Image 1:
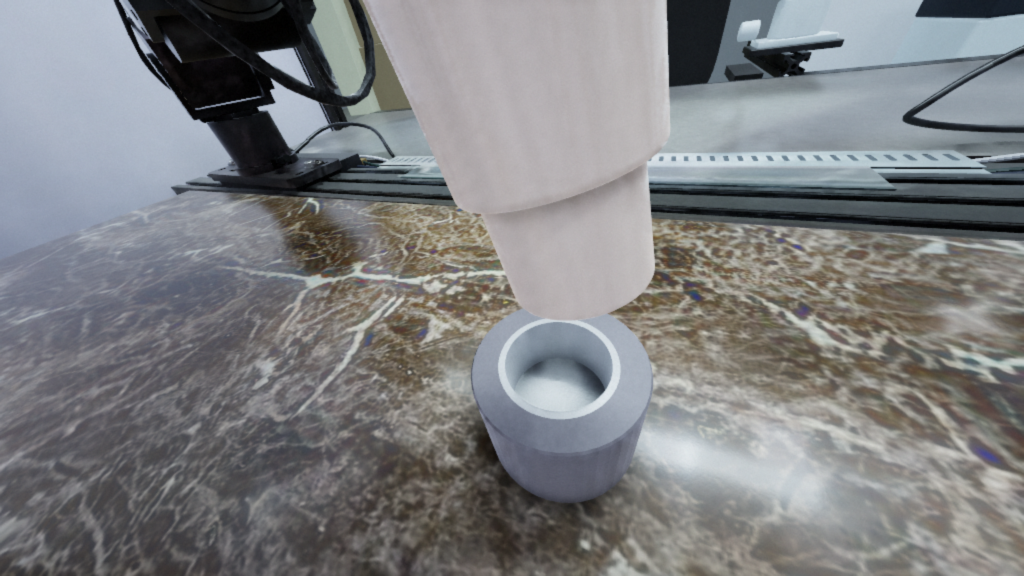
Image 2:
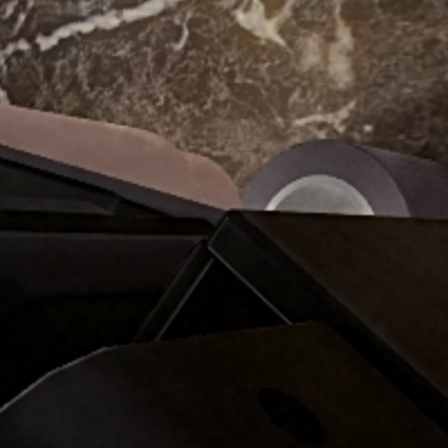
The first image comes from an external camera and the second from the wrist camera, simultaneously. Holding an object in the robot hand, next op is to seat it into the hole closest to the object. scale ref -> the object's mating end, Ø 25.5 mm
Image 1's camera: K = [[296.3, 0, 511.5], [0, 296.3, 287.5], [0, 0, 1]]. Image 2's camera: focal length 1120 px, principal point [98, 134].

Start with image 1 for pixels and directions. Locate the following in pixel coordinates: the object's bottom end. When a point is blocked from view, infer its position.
[580, 278]

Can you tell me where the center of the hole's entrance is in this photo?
[557, 360]

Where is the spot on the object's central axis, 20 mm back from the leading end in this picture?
[553, 170]

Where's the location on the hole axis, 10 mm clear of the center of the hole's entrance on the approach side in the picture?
[555, 336]

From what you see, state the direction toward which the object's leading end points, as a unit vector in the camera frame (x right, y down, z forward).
[0.32, 0.80, 0.51]

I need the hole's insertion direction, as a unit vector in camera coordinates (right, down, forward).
[0.13, 0.76, 0.63]

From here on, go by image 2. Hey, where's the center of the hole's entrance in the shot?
[314, 253]

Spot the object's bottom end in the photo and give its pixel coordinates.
[186, 218]

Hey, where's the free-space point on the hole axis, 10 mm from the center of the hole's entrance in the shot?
[284, 250]

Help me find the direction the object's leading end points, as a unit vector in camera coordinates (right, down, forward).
[0.57, 0.08, 0.81]

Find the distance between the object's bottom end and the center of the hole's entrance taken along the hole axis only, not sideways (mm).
33

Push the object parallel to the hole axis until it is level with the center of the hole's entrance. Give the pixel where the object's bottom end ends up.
[291, 231]

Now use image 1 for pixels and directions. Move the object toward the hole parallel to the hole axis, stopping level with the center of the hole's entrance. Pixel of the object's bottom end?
[578, 377]

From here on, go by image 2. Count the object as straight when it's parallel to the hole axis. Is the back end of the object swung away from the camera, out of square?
No

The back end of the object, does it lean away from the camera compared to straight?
No

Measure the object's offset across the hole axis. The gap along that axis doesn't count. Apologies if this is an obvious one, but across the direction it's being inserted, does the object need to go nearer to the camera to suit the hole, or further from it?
nearer

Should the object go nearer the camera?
Yes

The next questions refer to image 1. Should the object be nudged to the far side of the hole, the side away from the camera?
Yes
